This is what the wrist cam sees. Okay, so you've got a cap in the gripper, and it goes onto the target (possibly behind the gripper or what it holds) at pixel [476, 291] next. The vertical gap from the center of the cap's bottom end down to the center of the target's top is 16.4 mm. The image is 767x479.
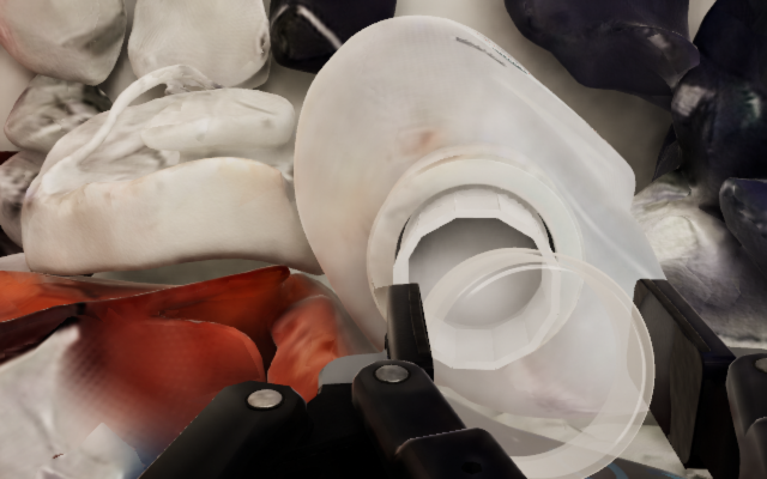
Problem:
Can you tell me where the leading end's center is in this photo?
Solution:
(515, 354)

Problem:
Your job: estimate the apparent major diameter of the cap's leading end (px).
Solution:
214

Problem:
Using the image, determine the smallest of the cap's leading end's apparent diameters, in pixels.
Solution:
209

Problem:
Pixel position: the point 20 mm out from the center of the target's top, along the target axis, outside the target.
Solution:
(476, 317)

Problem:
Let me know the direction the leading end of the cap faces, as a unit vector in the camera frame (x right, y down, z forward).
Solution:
[-0.02, 0.02, 1.00]

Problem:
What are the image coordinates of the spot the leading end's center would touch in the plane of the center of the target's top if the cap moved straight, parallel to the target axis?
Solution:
(511, 329)

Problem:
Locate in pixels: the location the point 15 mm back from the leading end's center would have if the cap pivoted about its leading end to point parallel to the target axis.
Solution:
(520, 380)

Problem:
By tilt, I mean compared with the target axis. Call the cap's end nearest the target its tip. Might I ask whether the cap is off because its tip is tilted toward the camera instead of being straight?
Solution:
No

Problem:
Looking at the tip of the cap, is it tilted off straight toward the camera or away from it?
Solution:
Away

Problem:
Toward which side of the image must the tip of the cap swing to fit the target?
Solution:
Right

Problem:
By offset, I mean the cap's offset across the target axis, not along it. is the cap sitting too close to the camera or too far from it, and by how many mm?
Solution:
too far from the camera, 10.2 mm

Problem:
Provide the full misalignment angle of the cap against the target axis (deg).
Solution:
15
